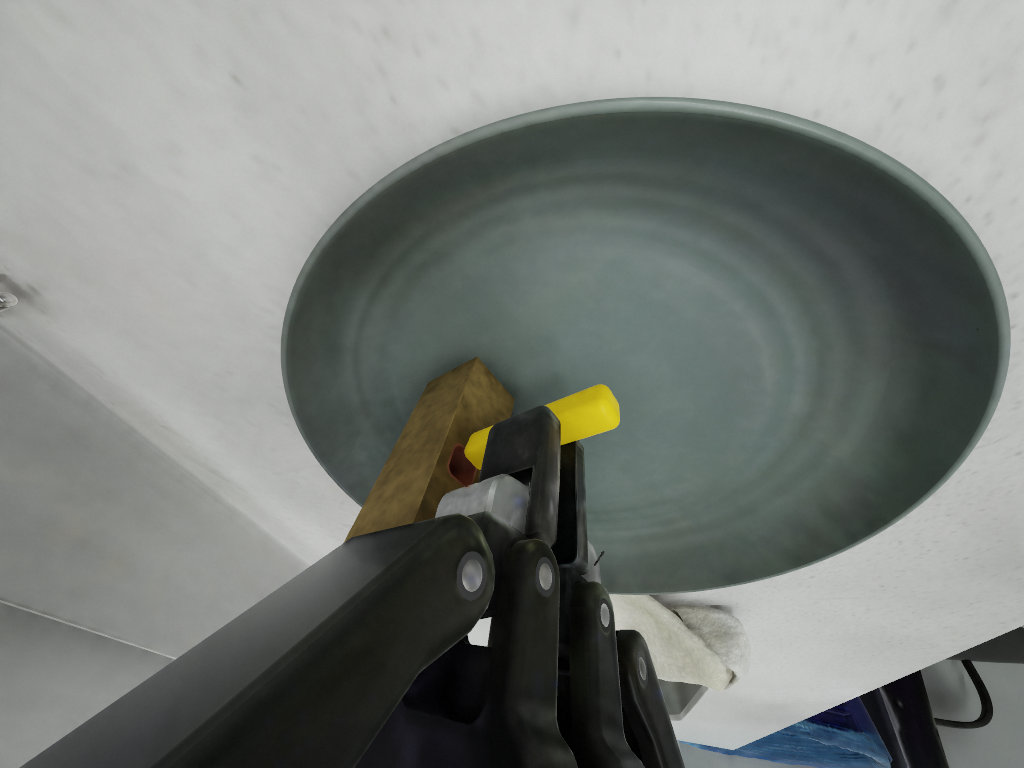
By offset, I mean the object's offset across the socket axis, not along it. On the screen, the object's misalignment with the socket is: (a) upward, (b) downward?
(a) upward

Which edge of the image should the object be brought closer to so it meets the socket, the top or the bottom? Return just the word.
bottom

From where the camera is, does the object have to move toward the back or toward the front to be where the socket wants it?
front

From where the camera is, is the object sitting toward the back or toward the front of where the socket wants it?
back

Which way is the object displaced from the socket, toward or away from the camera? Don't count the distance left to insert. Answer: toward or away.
away

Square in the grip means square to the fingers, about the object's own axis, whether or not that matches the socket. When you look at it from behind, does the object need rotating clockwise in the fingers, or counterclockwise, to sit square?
counterclockwise

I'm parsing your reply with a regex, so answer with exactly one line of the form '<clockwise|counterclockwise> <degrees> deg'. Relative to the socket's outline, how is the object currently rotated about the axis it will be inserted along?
clockwise 5 deg

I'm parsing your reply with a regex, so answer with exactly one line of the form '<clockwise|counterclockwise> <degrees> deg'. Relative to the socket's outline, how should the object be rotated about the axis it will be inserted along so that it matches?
counterclockwise 5 deg

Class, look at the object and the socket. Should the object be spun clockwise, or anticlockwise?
anticlockwise
